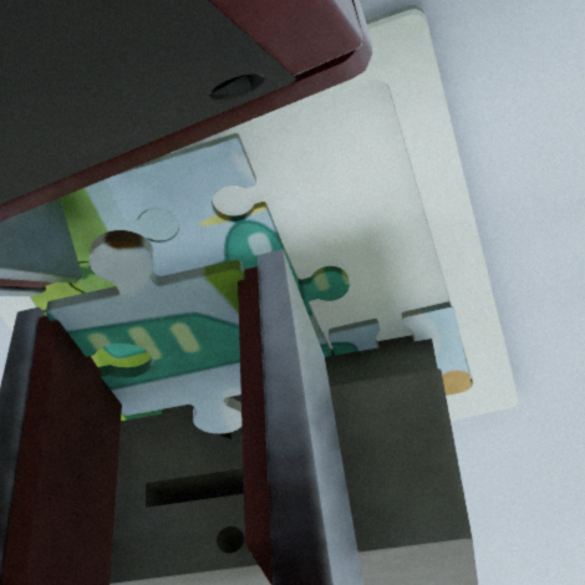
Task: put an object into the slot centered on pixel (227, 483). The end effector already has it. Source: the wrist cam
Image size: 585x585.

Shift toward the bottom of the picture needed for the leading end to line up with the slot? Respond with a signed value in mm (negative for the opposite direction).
2.0
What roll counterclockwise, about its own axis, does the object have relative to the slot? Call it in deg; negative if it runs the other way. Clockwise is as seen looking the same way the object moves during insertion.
-1
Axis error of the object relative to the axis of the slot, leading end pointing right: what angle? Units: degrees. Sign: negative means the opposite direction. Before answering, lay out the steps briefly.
Leading end at (226, 428)
30 mm back along its center line: (162, 323)
If it were straight, that would be at (172, 338)
The difference has a component of 10.8 px left
At about 6.82 px/mm, that's 10.8 / 6.82 = 1.6 mm
Its rear end leans asin(1.6 / 30) = 3° that way, so its leading end points right
=> 3
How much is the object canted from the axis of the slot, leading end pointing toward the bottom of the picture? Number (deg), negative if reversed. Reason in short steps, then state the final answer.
Leading end at (226, 428)
30 mm back along its center line: (162, 323)
If it were straight, that would be at (172, 338)
The difference has a component of 17.3 px toward the top of the picture
At about 6.05 px/mm, that's 17.3 / 6.05 = 2.9 mm
Its rear end leans asin(2.9 / 30) = 6° that way, so its leading end points toward the bottom of the picture
=> 6
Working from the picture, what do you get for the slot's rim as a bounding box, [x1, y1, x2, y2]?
[145, 458, 313, 507]
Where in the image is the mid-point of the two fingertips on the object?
(175, 340)
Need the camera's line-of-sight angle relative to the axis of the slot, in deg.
26
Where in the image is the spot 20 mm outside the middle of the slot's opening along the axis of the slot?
(196, 438)
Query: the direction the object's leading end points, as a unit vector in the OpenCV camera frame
[0.32, 0.55, 0.77]
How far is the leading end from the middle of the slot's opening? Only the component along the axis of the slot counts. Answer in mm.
18.3 mm
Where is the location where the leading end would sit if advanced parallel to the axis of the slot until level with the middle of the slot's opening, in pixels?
(252, 470)
